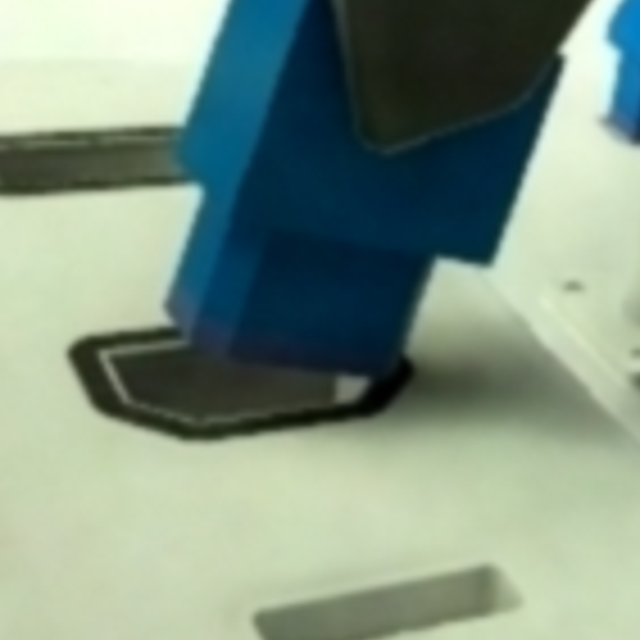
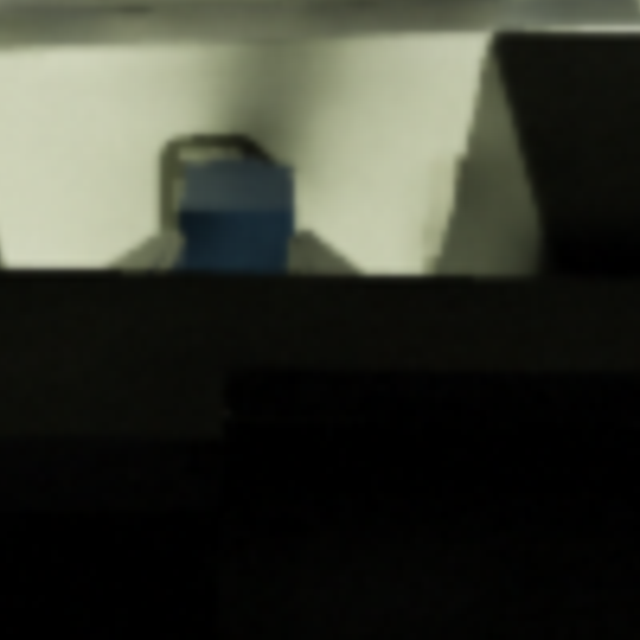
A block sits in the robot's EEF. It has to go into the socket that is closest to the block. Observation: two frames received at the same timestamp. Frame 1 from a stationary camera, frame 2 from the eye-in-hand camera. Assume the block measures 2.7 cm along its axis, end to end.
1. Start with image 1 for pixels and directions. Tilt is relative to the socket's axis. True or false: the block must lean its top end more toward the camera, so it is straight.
True
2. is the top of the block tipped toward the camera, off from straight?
no
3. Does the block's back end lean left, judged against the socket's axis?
No
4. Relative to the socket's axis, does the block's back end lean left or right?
Right
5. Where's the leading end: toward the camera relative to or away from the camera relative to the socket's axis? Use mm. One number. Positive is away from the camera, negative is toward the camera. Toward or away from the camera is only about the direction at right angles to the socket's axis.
-1.1
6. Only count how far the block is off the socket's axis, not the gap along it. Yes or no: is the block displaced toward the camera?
Yes
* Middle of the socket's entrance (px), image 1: (251, 372)
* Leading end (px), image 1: (285, 347)
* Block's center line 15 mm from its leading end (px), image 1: (355, 152)
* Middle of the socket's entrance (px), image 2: (222, 224)
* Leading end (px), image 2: (239, 226)
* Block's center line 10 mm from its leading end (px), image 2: (237, 256)
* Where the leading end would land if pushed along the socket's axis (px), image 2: (237, 212)
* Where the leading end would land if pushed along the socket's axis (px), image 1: (280, 382)
